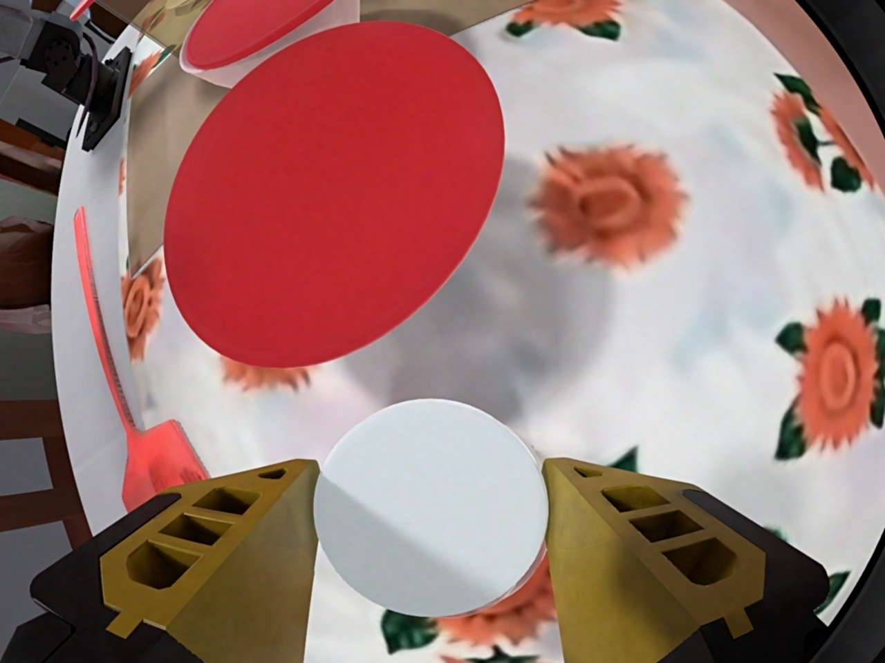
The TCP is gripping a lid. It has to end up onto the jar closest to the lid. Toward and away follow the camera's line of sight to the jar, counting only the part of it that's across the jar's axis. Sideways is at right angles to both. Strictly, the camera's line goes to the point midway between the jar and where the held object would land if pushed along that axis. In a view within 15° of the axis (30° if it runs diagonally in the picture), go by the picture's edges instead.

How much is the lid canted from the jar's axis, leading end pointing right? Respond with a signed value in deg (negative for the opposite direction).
-12.0
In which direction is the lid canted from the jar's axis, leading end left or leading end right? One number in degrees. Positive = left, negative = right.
12.0
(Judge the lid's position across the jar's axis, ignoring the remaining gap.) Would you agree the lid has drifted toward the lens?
Yes
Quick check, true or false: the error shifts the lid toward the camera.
True
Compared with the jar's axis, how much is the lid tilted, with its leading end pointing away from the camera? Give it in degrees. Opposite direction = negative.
9.1
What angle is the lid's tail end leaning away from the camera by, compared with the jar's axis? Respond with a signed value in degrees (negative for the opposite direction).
-9.1
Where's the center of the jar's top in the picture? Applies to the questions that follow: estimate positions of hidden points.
[435, 548]
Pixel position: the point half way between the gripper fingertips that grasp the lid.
[431, 478]
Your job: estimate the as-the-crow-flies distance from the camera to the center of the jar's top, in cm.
11.7 cm
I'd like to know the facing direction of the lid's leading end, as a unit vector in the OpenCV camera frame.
[-0.03, 0.14, 0.99]
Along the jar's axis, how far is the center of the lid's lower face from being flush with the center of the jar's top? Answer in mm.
8 mm
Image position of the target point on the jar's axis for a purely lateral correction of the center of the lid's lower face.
[427, 560]
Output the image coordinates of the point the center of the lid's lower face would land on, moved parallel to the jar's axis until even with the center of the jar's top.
[438, 497]
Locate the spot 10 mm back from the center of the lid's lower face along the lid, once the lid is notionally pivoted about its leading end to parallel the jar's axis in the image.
[419, 519]
